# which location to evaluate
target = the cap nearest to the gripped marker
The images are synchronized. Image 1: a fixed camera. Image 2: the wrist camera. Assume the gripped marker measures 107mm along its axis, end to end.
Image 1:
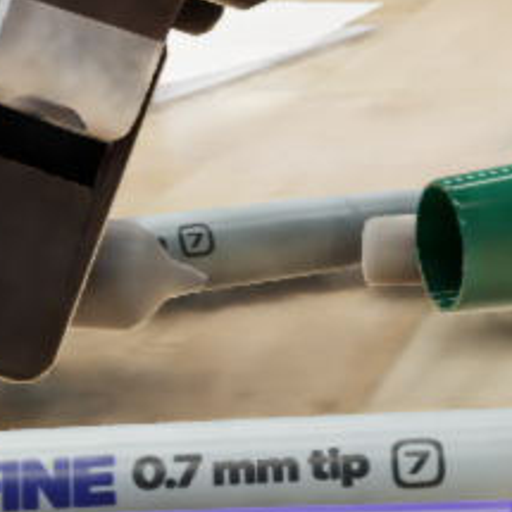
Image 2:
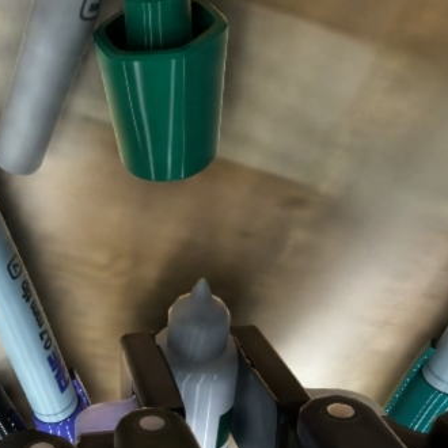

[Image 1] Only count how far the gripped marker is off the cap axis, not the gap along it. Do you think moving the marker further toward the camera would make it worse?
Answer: Yes
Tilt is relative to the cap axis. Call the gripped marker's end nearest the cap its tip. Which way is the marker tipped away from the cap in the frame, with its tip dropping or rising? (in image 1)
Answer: dropping
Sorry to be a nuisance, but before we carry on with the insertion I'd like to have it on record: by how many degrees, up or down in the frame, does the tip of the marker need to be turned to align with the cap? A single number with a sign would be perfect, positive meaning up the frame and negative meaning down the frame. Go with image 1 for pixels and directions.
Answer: +11.2°
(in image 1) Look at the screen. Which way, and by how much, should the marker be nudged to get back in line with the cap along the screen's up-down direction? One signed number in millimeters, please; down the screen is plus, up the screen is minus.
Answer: -0.9 mm
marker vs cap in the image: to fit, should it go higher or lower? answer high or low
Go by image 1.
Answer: high
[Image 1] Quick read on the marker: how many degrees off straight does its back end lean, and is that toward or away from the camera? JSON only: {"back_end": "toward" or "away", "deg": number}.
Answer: {"back_end": "away", "deg": 6.5}
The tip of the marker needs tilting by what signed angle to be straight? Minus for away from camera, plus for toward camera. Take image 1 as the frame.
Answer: -6.5°
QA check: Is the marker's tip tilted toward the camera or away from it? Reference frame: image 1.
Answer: The tip is tilted 6.5° toward the camera.
